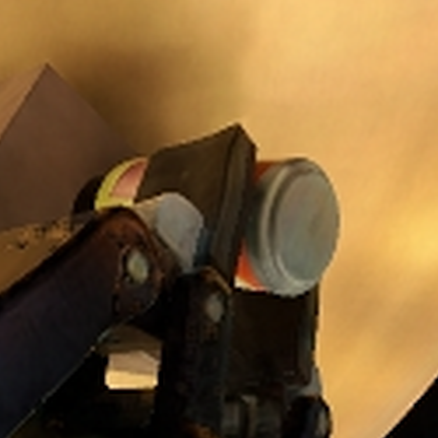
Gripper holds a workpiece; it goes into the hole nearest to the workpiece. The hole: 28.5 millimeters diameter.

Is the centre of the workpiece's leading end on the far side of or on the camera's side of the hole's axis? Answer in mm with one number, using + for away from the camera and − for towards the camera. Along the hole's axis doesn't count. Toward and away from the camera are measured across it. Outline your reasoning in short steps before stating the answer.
Leading end at (135, 213), hole at (116, 229)
Gap along the axis ≈ 2.8 mm
Pushed straight in, it lands at (127, 213)
Its miss has a component of 12.6 px away from the camera
Scale that way ≈ 2.99 px/mm
Offset = 12.6 / 2.99 = 4.2 mm
Answer: 4.2
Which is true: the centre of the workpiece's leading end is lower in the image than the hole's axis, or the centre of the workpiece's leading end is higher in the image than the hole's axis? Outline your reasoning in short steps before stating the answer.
Leading end at (135, 213), hole at (116, 229)
Gap along the axis ≈ 2.8 mm
Pushed straight in, it lands at (127, 213)
Its miss has a component of 14.2 px up in the image
Scale that way ≈ 4.01 px/mm
Offset = 14.2 / 4.01 = 3.5 mm
Answer: higher
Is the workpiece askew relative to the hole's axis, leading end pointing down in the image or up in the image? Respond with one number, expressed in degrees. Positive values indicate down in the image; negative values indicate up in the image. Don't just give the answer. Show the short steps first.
Leading end at (135, 213)
50 mm back along its center line: (307, 227)
If it were straight, that would be at (313, 189)
The difference has a component of 36.5 px down in the image
At about 5.09 px/mm, that's 36.5 / 5.09 = 7.2 mm
Its back end leans asin(7.2 / 50) = 8° that way, so its leading end points up in the image
Answer: -8
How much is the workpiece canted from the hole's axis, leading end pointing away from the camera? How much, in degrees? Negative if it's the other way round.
4
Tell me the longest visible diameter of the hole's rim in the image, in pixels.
114
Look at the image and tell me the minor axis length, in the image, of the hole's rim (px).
86
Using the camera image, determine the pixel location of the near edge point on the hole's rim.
(70, 233)
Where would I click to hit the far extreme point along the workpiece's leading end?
(174, 210)
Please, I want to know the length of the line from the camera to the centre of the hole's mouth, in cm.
16.0 cm
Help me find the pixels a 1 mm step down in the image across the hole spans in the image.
4.0
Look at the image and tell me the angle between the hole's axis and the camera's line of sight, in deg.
43
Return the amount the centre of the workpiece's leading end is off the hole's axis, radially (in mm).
5.5
